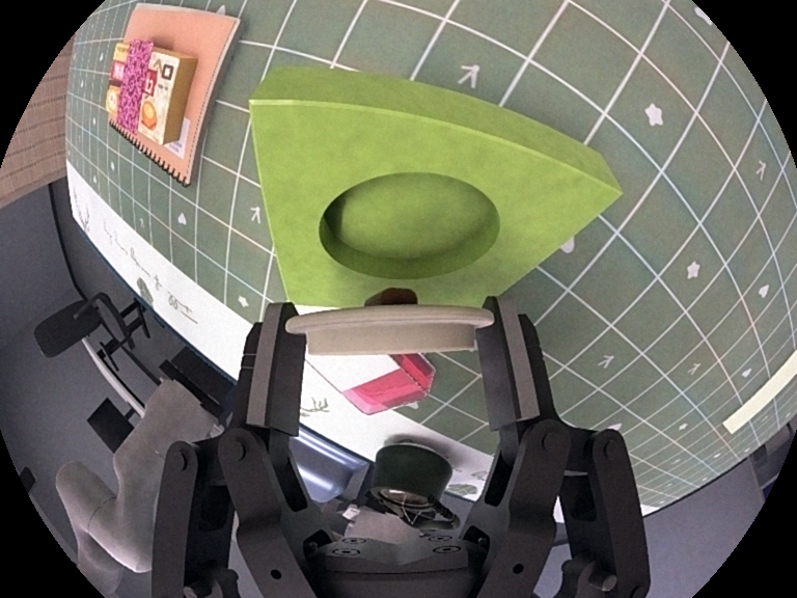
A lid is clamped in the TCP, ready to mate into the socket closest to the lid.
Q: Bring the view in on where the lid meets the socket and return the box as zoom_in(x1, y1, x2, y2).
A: zoom_in(190, 30, 590, 430)
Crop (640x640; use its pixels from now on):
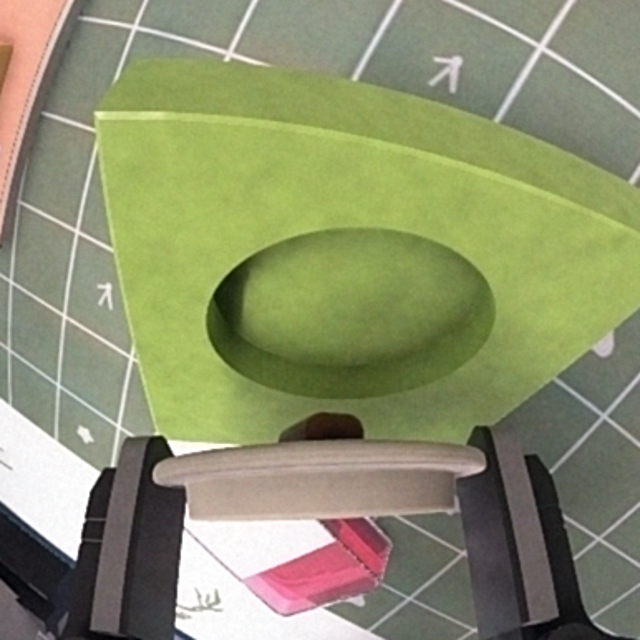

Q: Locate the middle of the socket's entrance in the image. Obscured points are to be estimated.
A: x=352, y=334

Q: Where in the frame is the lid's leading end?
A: x=317, y=420

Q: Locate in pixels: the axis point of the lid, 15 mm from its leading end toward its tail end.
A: x=320, y=500

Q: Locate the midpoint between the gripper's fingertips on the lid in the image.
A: x=319, y=464

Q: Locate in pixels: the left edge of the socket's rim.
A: x=210, y=342

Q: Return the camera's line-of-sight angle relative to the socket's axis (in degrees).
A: 56°

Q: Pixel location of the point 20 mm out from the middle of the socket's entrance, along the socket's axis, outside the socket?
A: x=356, y=419

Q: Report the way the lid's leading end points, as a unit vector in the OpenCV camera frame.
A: [-0.04, -0.98, 0.18]

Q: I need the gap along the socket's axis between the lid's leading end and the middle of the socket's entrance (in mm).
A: 21.5 mm

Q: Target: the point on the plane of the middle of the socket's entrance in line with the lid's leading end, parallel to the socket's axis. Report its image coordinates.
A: x=316, y=326

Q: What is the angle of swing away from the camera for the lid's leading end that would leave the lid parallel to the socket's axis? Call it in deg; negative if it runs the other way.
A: 12

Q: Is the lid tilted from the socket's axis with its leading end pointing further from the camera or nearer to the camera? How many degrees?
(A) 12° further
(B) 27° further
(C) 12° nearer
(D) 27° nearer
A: C

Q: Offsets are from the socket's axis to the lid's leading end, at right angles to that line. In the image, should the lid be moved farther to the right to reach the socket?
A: Yes

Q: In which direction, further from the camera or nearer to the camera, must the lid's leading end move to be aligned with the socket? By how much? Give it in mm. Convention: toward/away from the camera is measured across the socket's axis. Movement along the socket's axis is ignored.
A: further, 3.5 mm

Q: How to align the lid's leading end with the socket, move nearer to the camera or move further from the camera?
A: further
